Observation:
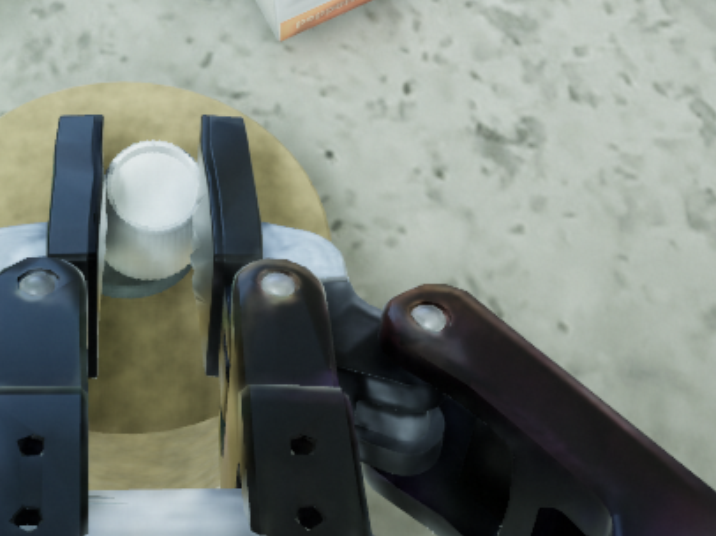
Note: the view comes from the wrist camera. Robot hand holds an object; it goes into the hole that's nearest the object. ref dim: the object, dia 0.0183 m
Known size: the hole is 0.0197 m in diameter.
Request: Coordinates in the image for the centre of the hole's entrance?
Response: x=128, y=236
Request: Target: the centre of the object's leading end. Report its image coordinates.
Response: x=148, y=228
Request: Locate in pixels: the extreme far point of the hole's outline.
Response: x=131, y=188
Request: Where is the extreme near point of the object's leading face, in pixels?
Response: x=145, y=282
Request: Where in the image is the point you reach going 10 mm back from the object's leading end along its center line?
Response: x=151, y=207
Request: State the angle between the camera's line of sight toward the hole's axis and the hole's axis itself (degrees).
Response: 32.9
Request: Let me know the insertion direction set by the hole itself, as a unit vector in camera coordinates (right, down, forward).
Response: [-0.07, 0.65, 0.76]
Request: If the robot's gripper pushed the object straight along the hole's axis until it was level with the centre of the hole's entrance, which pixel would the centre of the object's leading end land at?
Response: x=148, y=239
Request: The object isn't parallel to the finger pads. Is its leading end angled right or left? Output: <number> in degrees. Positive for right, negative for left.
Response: -0.1
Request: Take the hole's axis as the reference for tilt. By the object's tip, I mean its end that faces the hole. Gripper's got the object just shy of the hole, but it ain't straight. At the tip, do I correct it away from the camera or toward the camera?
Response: Toward
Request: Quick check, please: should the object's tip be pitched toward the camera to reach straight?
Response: Yes
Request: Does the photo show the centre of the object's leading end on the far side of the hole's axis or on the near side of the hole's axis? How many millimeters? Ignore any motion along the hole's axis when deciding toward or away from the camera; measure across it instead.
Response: 0 mm
